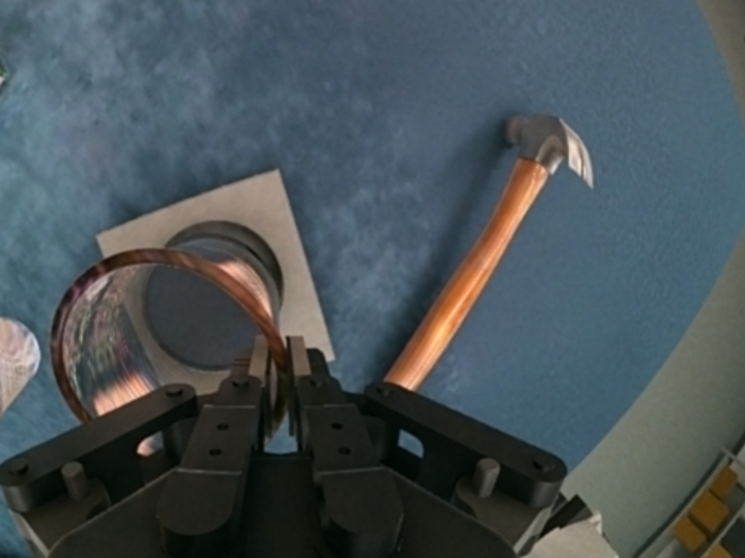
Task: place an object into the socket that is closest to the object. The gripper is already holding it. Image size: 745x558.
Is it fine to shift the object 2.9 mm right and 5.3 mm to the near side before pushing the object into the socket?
Not yet. Swing the object's rear end 8° right, pivoting on its leading end. Then make that move, and guide it straight in.
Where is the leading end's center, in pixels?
[209, 304]
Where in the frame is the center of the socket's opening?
[217, 289]
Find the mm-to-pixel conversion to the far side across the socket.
1.6
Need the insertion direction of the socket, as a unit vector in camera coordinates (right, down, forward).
[-0.11, -0.33, 0.94]
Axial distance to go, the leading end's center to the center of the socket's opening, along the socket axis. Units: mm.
Can't tell exactly from this far: about 0 to 26 mm. A closer look would help.
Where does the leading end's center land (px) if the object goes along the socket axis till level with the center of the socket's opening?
[211, 296]
